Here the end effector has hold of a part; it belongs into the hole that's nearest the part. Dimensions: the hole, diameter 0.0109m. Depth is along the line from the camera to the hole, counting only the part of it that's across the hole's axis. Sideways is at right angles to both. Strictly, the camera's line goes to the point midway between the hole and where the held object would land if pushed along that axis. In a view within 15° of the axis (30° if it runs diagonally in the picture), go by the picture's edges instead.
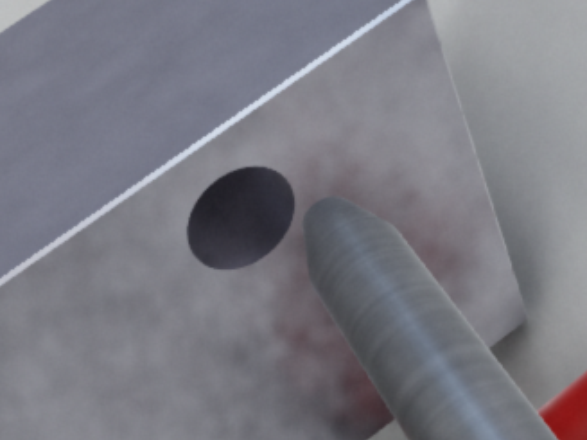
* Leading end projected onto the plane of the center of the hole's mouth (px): [268, 159]
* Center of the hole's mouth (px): [242, 219]
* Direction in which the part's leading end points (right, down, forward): [-0.39, -0.61, 0.69]

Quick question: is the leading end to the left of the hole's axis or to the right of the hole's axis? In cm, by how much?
0.54 cm right

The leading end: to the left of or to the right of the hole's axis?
Right
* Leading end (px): [326, 217]

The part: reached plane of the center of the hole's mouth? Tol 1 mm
No
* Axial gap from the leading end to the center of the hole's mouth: 1.03 cm
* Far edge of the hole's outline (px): [272, 250]

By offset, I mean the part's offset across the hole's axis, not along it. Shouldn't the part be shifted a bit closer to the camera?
No
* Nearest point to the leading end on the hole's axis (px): [296, 280]

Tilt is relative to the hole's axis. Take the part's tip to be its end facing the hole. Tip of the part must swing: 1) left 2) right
1
